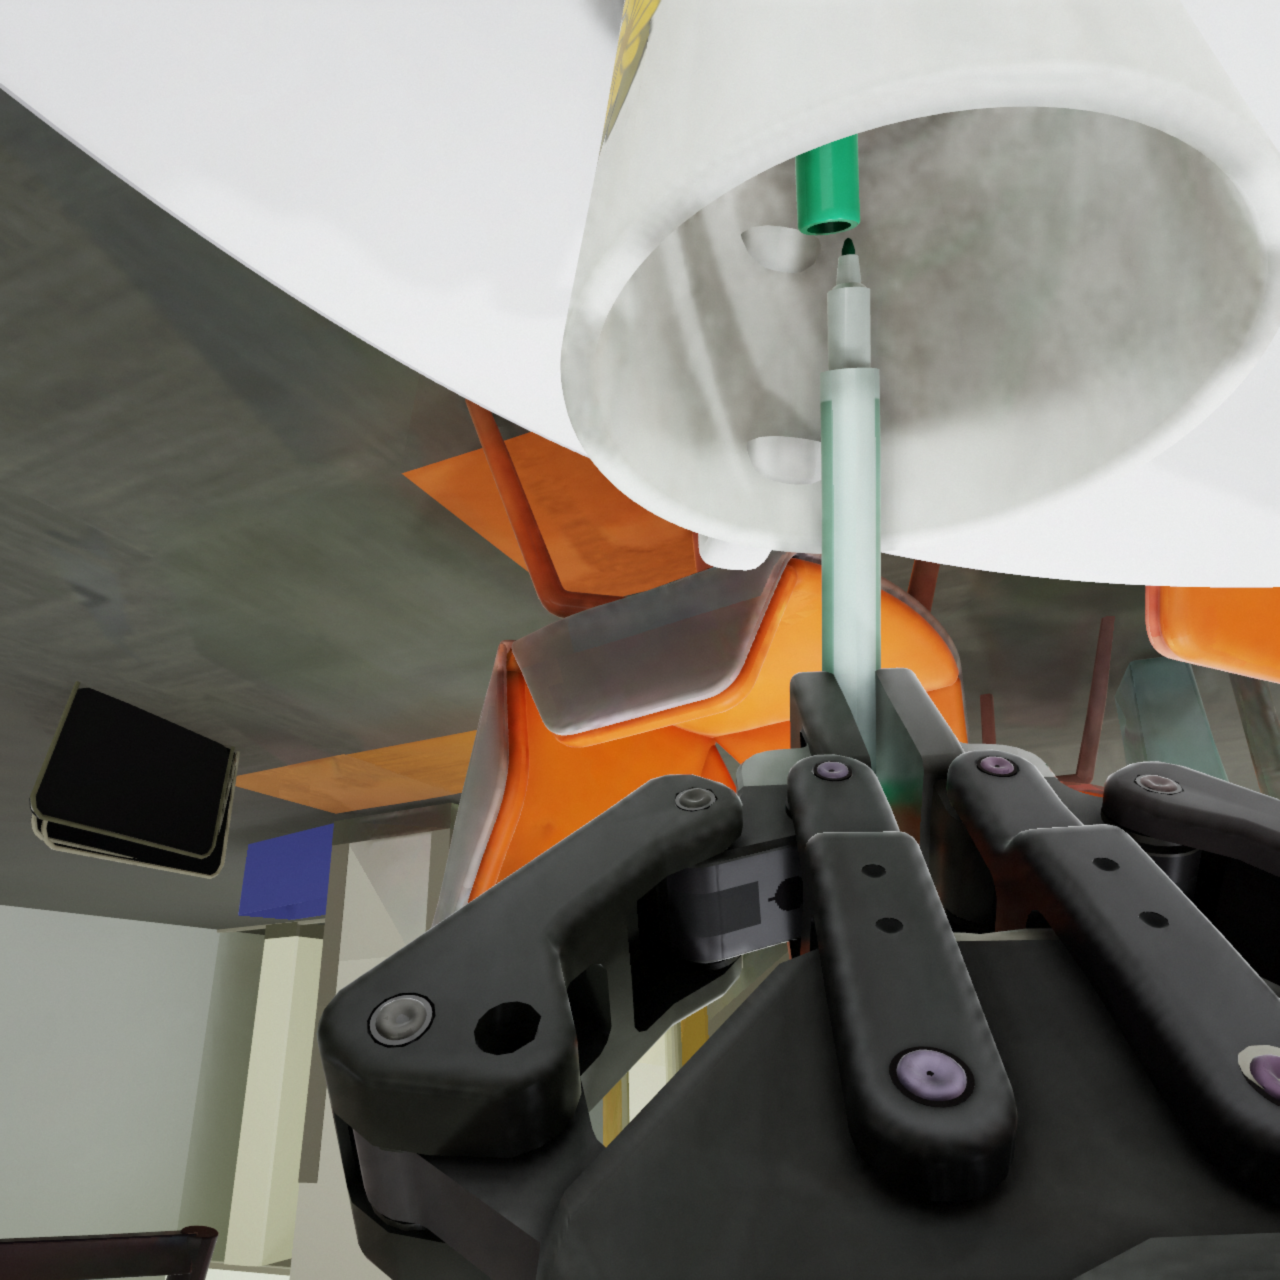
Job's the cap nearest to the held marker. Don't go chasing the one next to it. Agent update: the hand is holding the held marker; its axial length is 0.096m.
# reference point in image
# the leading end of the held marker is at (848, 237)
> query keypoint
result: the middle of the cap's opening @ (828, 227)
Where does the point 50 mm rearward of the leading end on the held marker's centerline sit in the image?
(850, 541)
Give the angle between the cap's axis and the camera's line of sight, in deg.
76°
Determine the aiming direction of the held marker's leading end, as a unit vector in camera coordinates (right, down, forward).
[-0.04, -0.99, -0.15]
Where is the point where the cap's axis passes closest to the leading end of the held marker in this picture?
(829, 240)
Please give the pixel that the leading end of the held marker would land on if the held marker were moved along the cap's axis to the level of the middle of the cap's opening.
(847, 224)
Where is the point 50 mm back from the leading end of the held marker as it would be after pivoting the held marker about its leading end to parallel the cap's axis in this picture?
(857, 540)
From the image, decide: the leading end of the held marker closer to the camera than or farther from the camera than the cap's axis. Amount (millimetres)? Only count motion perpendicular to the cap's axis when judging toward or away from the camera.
0 mm
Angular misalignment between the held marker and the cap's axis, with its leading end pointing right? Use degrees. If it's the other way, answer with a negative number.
1
